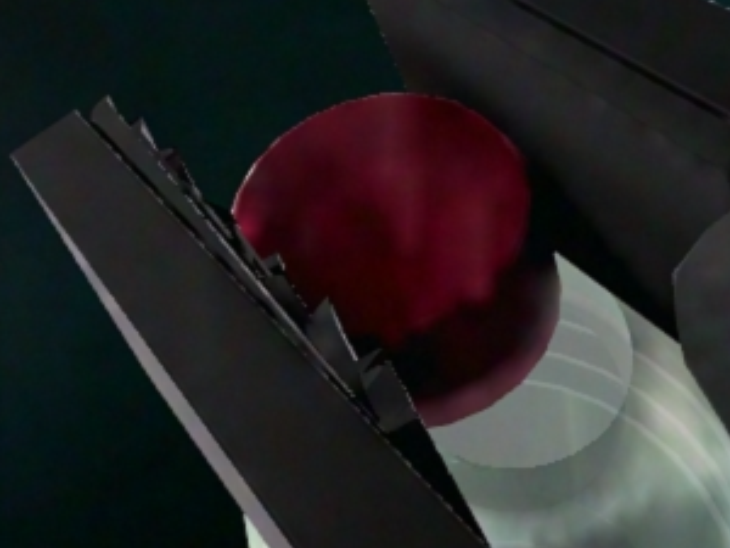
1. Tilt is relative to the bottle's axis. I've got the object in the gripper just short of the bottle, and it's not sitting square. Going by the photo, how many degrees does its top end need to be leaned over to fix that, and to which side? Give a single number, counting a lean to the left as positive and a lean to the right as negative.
-8°

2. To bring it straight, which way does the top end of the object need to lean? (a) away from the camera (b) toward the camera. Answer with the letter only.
b

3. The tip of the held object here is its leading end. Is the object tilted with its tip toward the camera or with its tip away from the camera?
It's tilted 10° with its tip toward the camera.

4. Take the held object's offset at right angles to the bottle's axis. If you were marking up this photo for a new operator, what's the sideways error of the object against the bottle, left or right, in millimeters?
Left, 7.6 mm

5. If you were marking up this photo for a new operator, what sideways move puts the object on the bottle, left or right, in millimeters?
Right, 7.6 mm

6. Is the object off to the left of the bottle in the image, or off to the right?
It's off to the left.
